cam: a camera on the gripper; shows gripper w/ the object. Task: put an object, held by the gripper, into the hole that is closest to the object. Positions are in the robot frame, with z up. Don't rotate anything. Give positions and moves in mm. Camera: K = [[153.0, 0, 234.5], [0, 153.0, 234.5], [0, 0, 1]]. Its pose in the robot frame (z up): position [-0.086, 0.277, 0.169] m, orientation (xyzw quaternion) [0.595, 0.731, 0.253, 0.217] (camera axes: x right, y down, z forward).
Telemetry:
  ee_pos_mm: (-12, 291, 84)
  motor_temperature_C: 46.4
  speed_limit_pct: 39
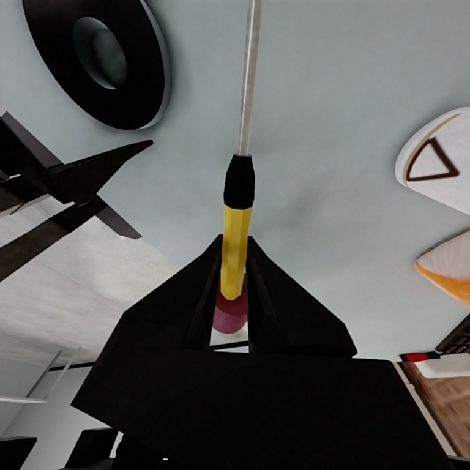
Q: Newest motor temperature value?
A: 46.4 C

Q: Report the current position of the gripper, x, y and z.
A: (-12, 291, 84)

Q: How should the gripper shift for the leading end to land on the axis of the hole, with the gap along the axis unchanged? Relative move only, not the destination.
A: (0, 4, -7)
